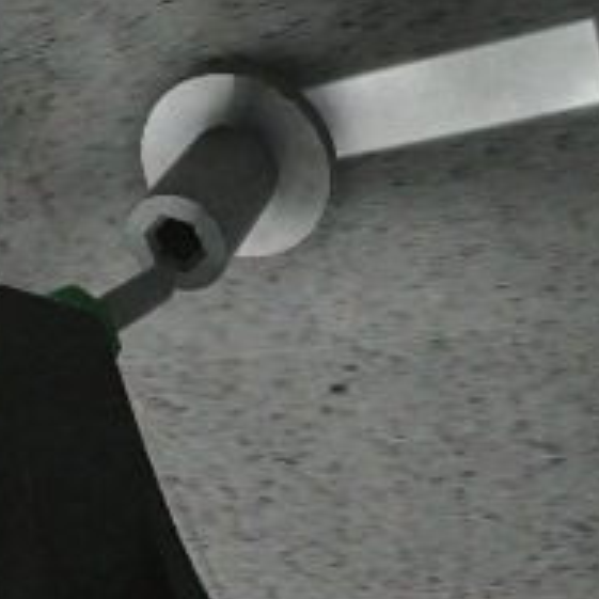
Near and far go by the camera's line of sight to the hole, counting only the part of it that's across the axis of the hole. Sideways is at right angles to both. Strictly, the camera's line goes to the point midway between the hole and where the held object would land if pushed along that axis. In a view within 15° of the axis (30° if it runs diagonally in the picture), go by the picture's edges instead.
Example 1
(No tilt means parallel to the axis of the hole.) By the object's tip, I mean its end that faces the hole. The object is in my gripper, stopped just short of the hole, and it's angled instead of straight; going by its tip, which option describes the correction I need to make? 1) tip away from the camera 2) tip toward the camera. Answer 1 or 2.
2
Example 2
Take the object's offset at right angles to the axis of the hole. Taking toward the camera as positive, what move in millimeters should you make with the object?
-2 mm
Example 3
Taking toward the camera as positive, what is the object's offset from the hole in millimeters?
2 mm
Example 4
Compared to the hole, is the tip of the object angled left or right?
Right.
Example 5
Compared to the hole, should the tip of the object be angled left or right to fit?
Left.
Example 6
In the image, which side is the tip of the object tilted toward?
Right
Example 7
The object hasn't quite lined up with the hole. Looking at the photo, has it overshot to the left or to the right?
It has overshot to the right.
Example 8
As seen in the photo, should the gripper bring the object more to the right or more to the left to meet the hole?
It should bring it more to the left.
